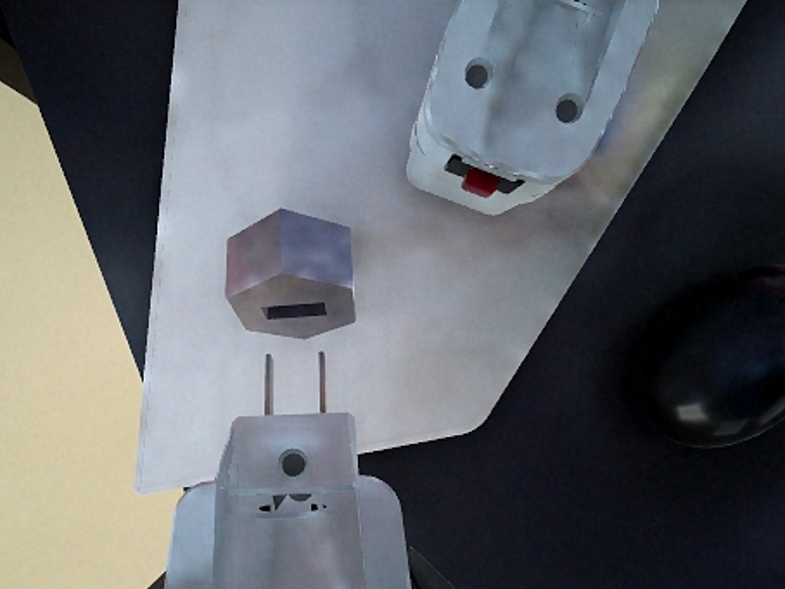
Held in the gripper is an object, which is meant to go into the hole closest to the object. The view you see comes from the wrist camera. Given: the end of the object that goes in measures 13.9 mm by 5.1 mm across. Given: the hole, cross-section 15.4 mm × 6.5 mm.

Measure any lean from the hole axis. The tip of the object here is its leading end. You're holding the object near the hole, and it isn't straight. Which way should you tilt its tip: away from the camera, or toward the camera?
toward
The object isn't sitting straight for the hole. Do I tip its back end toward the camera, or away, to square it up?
Away
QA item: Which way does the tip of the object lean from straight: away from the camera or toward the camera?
The tip leans 2° away from the camera.
